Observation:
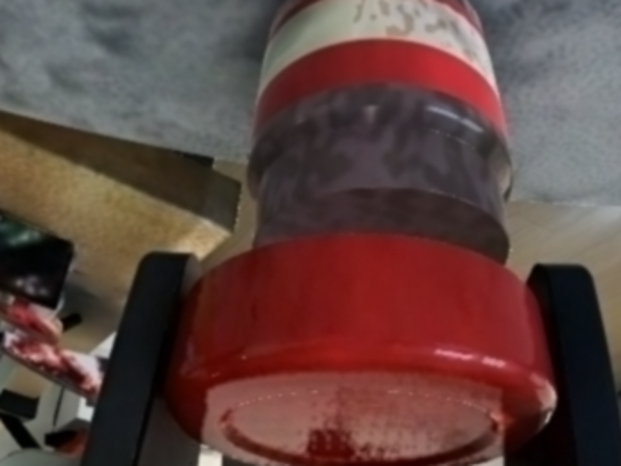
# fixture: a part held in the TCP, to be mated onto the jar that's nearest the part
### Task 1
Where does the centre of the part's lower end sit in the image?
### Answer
(361, 340)

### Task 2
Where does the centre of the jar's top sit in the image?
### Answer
(381, 263)

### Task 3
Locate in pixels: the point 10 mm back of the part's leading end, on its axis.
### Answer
(359, 416)

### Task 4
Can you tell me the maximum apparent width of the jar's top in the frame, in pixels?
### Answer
259

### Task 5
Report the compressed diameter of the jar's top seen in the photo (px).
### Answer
125

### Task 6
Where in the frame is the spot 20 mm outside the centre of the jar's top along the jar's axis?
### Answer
(380, 390)

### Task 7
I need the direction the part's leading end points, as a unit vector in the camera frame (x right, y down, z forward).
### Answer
[0.05, -0.74, 0.67]

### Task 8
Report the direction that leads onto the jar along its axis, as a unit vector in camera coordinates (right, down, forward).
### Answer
[0.05, -0.82, 0.58]

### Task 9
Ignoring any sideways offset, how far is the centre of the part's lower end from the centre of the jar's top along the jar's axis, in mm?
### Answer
16.4 mm

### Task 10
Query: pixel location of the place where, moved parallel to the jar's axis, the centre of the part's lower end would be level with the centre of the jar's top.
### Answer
(363, 226)

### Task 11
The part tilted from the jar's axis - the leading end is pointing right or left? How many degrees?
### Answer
0°

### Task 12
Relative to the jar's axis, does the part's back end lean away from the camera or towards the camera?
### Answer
towards

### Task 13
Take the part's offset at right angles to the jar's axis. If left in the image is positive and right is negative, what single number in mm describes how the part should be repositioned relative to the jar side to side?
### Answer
-2.6 mm

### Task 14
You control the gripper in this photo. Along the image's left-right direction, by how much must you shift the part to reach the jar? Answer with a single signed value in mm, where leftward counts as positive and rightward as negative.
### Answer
-2.6 mm

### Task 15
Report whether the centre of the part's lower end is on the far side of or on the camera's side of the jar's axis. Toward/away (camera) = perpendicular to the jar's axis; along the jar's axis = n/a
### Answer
camera's side
